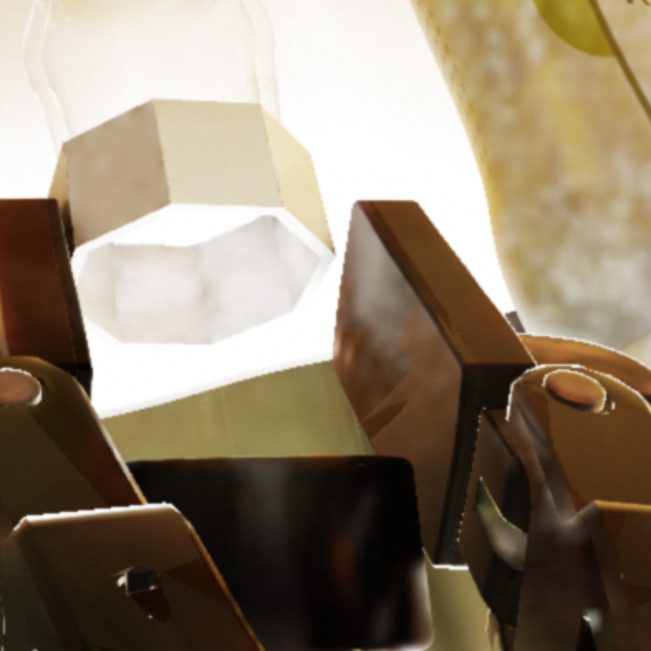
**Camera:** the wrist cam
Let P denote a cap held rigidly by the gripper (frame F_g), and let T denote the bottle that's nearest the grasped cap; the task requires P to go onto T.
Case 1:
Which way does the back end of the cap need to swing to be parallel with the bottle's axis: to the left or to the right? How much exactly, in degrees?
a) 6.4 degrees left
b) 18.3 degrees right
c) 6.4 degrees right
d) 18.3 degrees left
c
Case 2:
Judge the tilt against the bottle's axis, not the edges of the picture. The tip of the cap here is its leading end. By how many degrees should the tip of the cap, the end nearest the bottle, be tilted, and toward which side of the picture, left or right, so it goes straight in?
6.4° to the left
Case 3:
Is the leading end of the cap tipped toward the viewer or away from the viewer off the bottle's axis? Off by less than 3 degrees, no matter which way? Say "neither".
Toward
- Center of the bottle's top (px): (194, 282)
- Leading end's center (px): (228, 461)
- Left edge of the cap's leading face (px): (49, 466)
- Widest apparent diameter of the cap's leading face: 362 px
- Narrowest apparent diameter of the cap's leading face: 12 px
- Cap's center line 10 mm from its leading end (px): (236, 568)
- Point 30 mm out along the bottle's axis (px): (242, 551)
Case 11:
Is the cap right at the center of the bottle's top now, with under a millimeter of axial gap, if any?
No
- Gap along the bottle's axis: 0.0208 m
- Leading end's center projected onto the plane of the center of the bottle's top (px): (196, 281)
